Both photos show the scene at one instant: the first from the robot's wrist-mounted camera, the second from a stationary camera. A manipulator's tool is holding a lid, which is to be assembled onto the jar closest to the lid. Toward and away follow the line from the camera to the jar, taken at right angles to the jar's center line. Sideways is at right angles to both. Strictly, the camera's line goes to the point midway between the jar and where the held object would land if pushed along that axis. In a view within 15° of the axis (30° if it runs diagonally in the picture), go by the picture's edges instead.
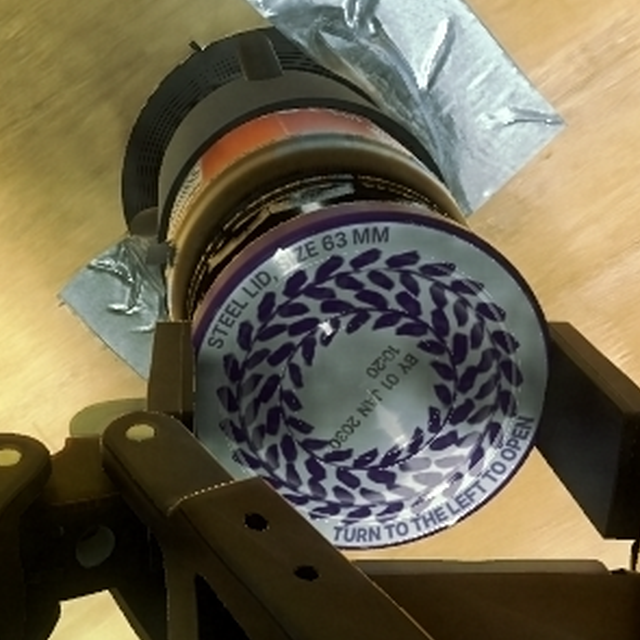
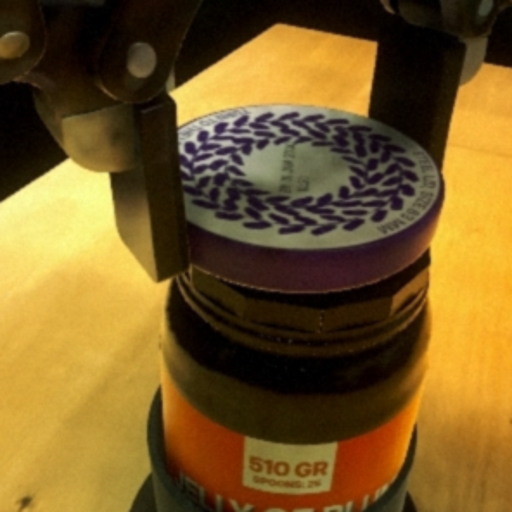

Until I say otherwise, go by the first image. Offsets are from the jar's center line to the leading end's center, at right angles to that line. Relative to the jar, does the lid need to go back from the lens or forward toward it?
Forward toward the lens, 3.5 mm.
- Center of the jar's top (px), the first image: (344, 344)
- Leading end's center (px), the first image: (358, 371)
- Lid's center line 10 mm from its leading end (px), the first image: (369, 394)
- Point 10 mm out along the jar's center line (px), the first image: (353, 366)
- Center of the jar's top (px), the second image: (306, 224)
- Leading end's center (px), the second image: (294, 201)
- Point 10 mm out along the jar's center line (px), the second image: (310, 188)
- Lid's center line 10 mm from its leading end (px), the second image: (297, 163)
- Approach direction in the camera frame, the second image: [-0.08, 0.82, 0.56]
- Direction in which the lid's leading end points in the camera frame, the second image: [-0.07, 0.81, 0.58]
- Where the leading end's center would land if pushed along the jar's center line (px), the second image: (293, 220)
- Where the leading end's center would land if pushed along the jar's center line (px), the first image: (353, 359)
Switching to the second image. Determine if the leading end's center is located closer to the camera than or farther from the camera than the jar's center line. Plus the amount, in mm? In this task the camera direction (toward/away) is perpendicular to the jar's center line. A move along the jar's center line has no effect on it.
1.2 mm farther
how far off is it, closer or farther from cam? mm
farther, 1.2 mm
